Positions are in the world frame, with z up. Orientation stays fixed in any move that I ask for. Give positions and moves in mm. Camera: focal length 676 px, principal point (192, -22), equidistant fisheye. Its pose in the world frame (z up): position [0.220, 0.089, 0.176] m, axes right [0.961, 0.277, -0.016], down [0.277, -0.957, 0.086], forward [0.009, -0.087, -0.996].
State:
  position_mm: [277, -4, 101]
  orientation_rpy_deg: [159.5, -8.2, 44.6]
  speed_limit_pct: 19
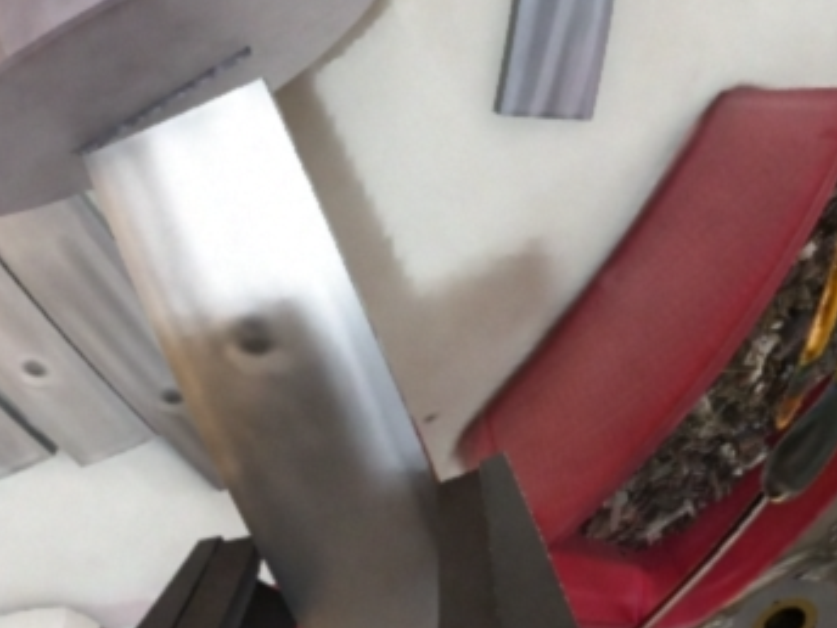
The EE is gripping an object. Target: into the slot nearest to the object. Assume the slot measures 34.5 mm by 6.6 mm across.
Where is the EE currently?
[277, -4, 101]
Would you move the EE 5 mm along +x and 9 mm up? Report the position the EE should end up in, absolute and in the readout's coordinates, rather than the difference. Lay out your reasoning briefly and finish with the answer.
Now at [277, -4, 101]
Move by [5, 0, 9]
x: 277 + 5 = 282
y: -4 + 0 = -4
z: 101 + 9 = 110
Answer: [282, -4, 110]
